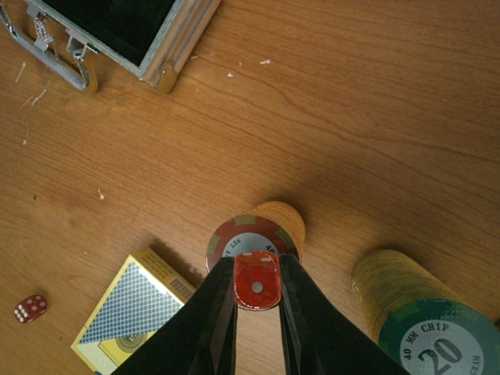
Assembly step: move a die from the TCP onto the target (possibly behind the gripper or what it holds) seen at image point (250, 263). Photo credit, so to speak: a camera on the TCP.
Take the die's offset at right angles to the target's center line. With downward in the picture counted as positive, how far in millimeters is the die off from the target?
+1.8 mm

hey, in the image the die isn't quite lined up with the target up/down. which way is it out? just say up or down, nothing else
down

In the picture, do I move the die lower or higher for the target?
Move it higher in the picture.

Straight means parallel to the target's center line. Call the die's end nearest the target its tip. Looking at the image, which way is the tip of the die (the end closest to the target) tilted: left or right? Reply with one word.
left

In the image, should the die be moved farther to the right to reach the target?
No

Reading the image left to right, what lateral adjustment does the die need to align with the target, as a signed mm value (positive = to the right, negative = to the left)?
-3.1 mm
